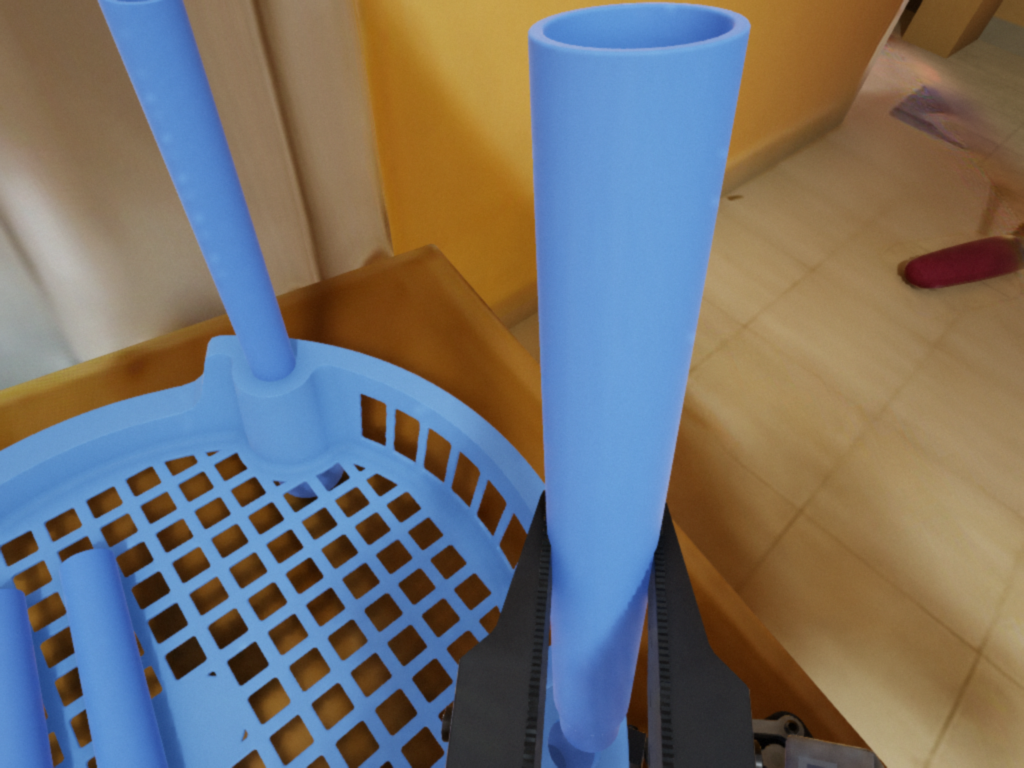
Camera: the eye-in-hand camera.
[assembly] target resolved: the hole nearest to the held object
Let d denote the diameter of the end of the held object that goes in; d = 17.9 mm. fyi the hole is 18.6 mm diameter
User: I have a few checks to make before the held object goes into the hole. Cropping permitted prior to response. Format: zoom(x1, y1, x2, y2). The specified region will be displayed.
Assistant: zoom(520, 578, 710, 768)
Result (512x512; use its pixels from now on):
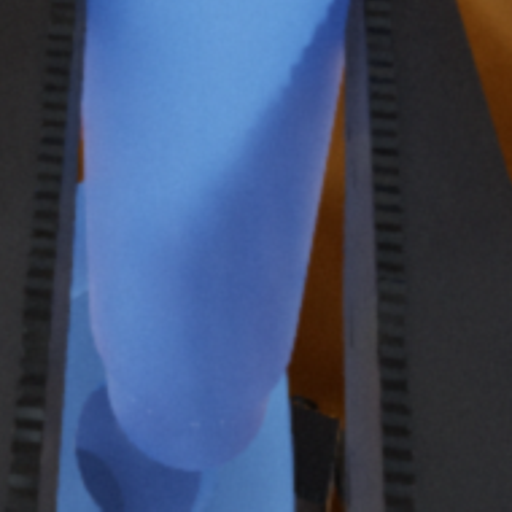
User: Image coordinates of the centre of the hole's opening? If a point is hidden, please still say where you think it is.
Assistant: x=148, y=447
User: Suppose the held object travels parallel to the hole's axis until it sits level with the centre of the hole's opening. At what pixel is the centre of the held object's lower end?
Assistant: x=138, y=427
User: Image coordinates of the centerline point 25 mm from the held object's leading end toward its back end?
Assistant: x=193, y=293
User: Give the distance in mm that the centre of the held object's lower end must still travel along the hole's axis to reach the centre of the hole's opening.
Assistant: Can't tell exactly when looking along the axis: probably 27 to 52 mm. A side view would help.
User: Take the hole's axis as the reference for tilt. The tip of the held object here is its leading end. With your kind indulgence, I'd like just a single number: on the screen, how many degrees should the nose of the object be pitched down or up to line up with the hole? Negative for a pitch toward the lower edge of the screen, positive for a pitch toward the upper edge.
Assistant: +10°
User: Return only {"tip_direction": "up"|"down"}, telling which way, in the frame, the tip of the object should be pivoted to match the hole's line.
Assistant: {"tip_direction": "up"}
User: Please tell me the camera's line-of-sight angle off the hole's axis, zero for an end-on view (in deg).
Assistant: 12
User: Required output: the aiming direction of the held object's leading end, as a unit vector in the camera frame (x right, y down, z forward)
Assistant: [0.06, 0.74, 0.67]
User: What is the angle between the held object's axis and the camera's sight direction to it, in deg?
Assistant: 19
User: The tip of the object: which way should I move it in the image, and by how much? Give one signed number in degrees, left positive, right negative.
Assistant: 8°
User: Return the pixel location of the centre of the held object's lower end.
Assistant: x=187, y=383
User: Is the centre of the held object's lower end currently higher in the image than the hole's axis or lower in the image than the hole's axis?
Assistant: higher
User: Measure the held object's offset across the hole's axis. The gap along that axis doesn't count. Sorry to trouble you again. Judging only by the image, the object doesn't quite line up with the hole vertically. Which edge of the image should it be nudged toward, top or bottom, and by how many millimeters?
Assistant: Bottom, 2.2 mm
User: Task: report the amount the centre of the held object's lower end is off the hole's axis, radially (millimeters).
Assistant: 2.5
